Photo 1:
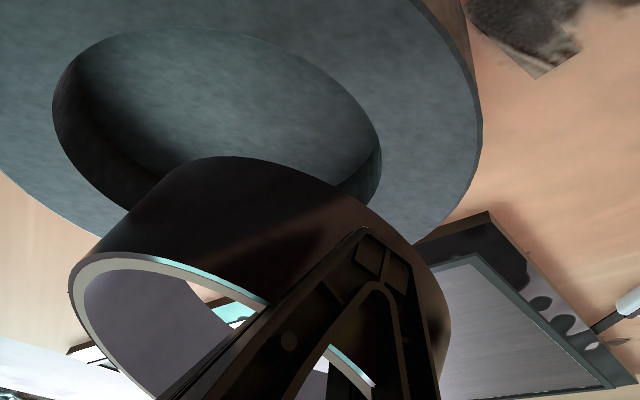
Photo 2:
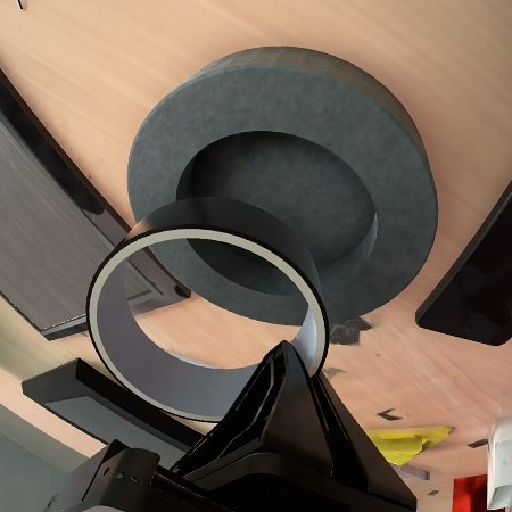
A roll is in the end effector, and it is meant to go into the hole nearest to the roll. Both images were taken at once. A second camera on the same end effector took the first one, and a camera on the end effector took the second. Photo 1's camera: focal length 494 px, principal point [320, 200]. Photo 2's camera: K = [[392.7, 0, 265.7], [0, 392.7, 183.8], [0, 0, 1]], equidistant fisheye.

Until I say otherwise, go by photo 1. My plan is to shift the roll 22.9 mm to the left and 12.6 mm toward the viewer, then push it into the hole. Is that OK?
No. Swing the roll's back end 21 degrees to the right and 6 degrees away from the viewer, pivoting on its leading end. Then make that move, and push it straight in.
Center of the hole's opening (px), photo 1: [222, 164]
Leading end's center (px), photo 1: [288, 289]
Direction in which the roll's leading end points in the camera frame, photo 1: [0.40, -0.63, 0.67]
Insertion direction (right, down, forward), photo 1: [0.07, -0.81, 0.58]
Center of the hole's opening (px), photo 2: [272, 226]
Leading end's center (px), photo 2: [214, 297]
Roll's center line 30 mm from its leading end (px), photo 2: [202, 341]
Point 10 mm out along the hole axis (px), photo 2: [266, 241]
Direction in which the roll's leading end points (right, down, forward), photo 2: [0.02, -0.24, 0.97]
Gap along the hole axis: 27.2 mm
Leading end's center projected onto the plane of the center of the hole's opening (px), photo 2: [233, 253]
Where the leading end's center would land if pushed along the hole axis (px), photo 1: [298, 204]
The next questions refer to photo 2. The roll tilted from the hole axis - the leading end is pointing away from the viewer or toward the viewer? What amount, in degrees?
Away, 21 degrees
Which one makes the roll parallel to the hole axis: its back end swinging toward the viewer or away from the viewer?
Away
